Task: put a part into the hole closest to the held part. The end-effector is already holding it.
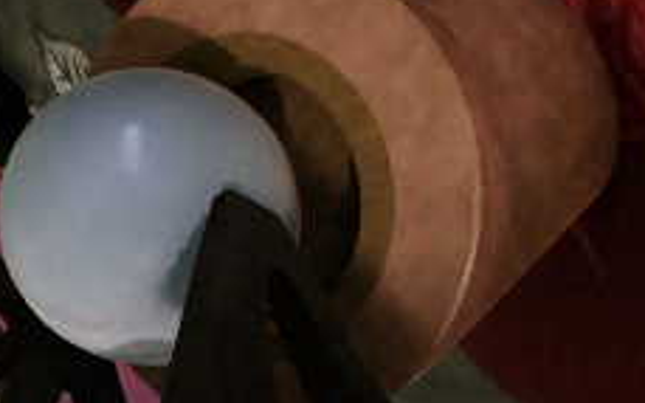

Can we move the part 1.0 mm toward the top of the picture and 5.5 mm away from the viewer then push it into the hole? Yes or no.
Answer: No. That move goes the wrong way. Shift the part 1.0 mm toward the top of the picture and 5.5 mm toward the viewer. Then slide it straight in.
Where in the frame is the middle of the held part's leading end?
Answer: (186, 213)
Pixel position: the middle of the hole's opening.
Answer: (231, 203)
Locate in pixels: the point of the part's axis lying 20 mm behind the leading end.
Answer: (125, 221)
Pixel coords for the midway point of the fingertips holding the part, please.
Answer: (151, 268)
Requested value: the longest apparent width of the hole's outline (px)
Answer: 271
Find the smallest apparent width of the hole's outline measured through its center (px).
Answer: 231
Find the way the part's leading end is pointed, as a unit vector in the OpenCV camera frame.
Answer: [0.58, -0.16, 0.80]
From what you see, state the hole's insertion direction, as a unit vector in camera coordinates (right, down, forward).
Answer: [0.58, -0.13, 0.81]
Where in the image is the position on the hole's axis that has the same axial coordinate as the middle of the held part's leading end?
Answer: (206, 206)
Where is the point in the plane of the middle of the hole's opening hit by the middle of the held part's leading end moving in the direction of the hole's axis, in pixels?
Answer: (212, 210)
